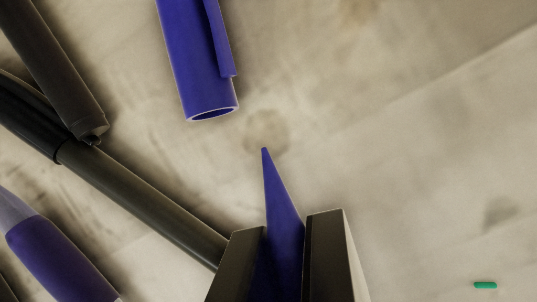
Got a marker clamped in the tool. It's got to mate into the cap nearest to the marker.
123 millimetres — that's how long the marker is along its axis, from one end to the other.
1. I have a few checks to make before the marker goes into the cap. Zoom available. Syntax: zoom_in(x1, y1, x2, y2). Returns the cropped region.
zoom_in(120, 10, 410, 300)
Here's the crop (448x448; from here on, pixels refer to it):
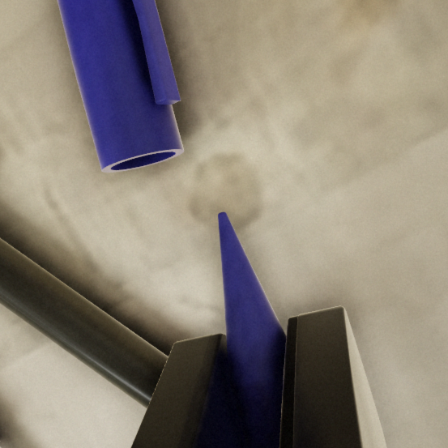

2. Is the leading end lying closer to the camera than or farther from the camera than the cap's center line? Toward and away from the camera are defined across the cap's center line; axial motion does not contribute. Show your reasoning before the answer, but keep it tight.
Leading end at x=221, y=212, cap at x=143, y=161
Gap along the axis ≈ 9.8 mm
Pushed straight in, it lands at x=201, y=136
Its miss has a component of 9.5 px closer to the camera
Scale that way ≈ 1.16 px/mm
Offset = 9.5 / 1.16 = 8.2 mm
Answer: closer

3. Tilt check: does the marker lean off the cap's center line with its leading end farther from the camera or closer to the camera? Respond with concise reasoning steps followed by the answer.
If it were straight, the marker would be seen about 90° from end-on
It's seen about 84° from end-on
Its tail end leans 90 - 84 = 6° closer to the camera, so its leading end points farther from the camera
Answer: farther

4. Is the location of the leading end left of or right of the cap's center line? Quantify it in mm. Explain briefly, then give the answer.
Leading end at x=221, y=212, cap at x=143, y=161
Gap along the axis ≈ 9.8 mm
Pushed straight in, it lands at x=201, y=136
Its miss has a component of 61.9 px right
Scale that way ≈ 7.56 px/mm
Offset = 61.9 / 7.56 = 8.2 mm
Answer: right, 8.2 mm

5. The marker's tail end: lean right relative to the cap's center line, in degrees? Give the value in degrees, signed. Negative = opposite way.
0
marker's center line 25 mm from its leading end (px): x=274, y=411
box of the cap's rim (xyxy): [110, 151, 175, 170]
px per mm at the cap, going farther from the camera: 1.1
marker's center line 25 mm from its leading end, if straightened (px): x=272, y=403
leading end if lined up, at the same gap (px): x=161, y=228
